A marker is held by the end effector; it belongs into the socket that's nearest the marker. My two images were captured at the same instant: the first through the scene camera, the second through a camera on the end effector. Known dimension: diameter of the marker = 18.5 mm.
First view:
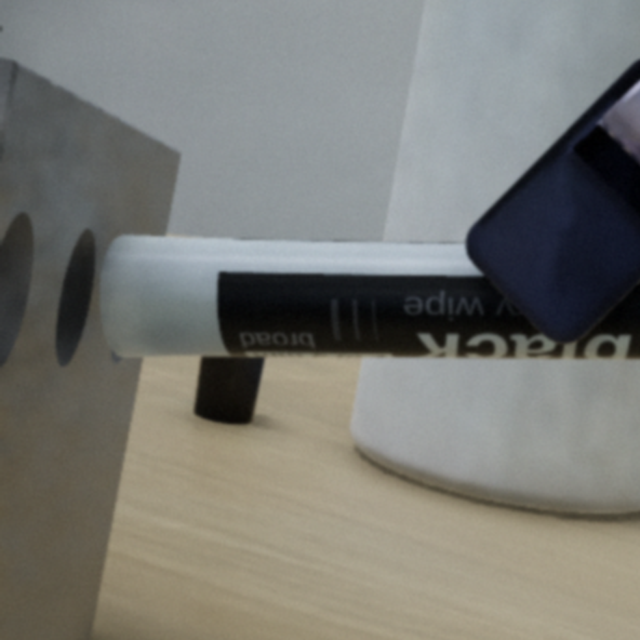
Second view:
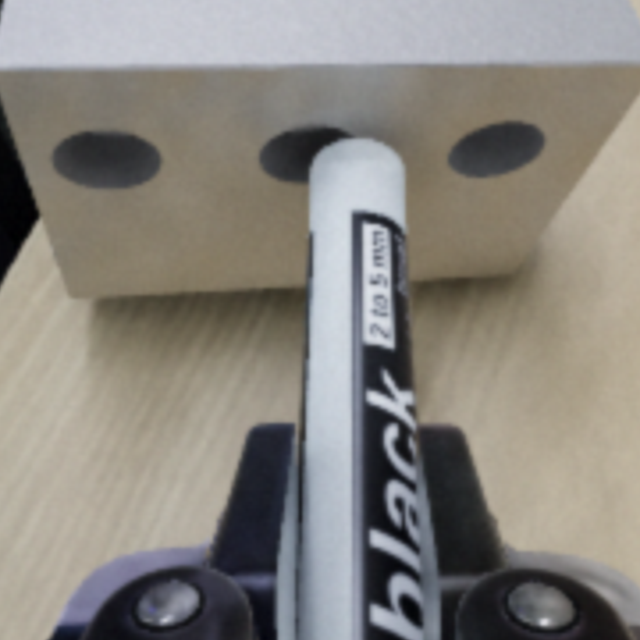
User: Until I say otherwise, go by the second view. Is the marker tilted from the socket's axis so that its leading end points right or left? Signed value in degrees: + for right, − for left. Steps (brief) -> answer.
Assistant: Leading end at [357, 170]
50 mm back along its center line: [358, 420]
If it were straight, that would be at [402, 441]
The difference has a component of 40.7 px left
At about 6.61 px/mm, that's 40.7 / 6.61 = 6.2 mm
Its back end leans asin(6.2 / 50) = 7° that way, so its leading end points right
=> 7

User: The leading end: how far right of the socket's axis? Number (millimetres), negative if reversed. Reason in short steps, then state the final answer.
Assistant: Leading end at [357, 170], socket at [310, 156]
Gap along the axis ≈ 4.6 mm
Pushed straight in, it lands at [353, 151]
Its miss has a component of 44.2 px right
Scale that way ≈ 4.92 px/mm
Offset = 44.2 / 4.92 = 9.0 mm
=> 9.0

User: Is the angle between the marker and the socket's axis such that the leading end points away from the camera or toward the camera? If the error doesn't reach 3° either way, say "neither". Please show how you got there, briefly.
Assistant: If it were straight, the marker would be seen about 58° from end-on
It's seen about 47° from end-on
Its back end leans 58 - 47 = 11° toward the camera, so its leading end points away from the camera
=> Away

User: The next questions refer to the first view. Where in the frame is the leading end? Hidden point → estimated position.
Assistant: [120, 296]

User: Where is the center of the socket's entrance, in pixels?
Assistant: [76, 298]

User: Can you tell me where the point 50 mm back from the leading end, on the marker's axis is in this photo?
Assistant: [445, 300]

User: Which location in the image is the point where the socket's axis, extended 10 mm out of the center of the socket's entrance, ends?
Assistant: [143, 310]

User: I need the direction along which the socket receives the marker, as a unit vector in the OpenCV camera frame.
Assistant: [-0.98, -0.19, -0.04]

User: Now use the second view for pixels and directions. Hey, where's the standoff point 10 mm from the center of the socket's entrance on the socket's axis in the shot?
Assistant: [315, 199]

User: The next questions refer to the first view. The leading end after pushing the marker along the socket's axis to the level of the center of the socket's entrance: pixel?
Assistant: [90, 290]
